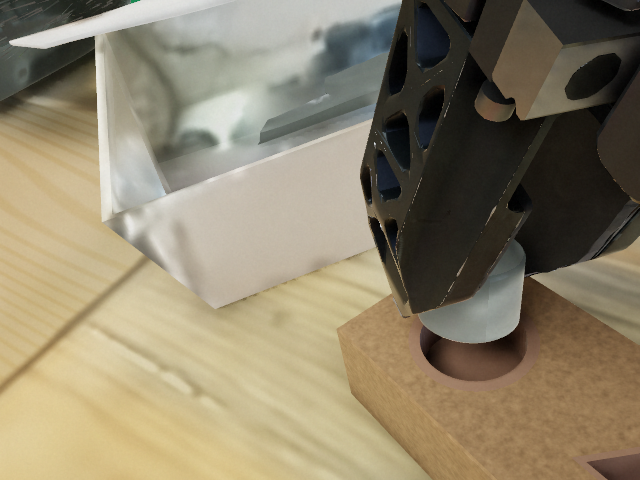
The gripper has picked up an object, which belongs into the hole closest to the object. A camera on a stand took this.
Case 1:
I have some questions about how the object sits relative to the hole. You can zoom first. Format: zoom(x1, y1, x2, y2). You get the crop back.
zoom(320, 190, 550, 420)
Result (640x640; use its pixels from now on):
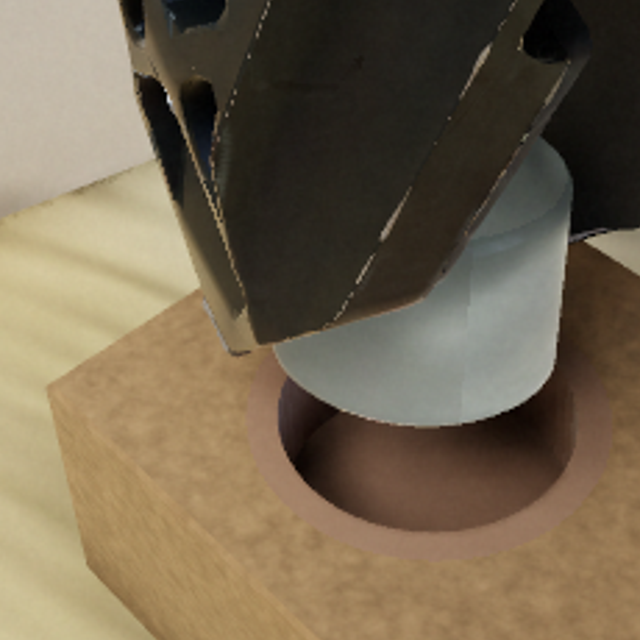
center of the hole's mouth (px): (424, 413)
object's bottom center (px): (410, 344)
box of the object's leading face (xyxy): [271, 268, 555, 431]
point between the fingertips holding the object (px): (377, 277)
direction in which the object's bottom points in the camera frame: [0.07, 0.87, 0.48]
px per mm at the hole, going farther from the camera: 9.6
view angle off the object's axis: 55 degrees
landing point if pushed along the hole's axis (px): (412, 398)
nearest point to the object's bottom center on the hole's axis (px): (423, 358)
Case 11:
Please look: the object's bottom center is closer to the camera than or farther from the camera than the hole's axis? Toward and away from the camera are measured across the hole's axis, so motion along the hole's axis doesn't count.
farther
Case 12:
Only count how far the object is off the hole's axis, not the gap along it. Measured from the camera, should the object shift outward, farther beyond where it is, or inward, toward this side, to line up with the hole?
Inward
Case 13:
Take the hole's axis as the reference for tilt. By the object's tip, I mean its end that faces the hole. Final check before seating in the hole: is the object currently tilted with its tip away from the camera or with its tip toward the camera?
It is tilted with its tip 12° toward the camera.
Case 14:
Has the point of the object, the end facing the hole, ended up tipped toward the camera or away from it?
Toward the camera
